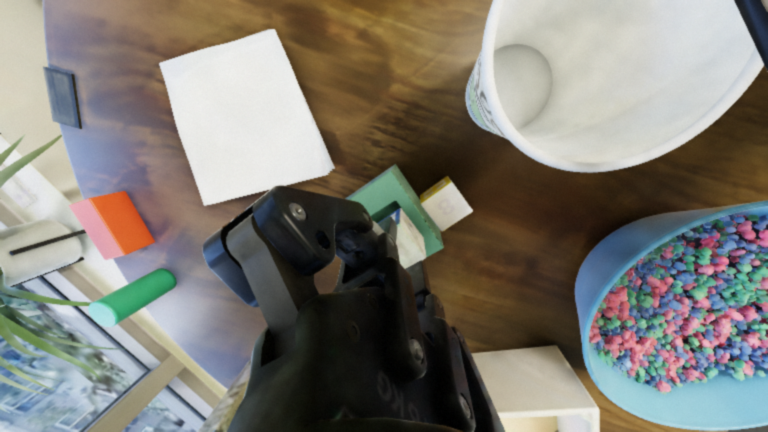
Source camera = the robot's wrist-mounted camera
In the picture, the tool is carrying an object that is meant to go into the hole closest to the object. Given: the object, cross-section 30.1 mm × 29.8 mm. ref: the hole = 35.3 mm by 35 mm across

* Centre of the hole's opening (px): (389, 230)
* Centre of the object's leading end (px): (396, 232)
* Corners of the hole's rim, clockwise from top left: (358, 223), (395, 199), (421, 236), (384, 258)
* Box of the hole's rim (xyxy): [358, 199, 421, 258]
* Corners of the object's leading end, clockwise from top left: (369, 228), (400, 206), (423, 237), (392, 257)
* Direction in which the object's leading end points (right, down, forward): [0.09, -0.34, 0.94]
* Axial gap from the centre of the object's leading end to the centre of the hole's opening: 3 mm
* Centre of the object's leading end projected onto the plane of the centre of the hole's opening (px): (396, 231)
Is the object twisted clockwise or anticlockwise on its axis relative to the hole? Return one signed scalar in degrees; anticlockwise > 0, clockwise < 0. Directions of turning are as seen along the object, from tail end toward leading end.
2
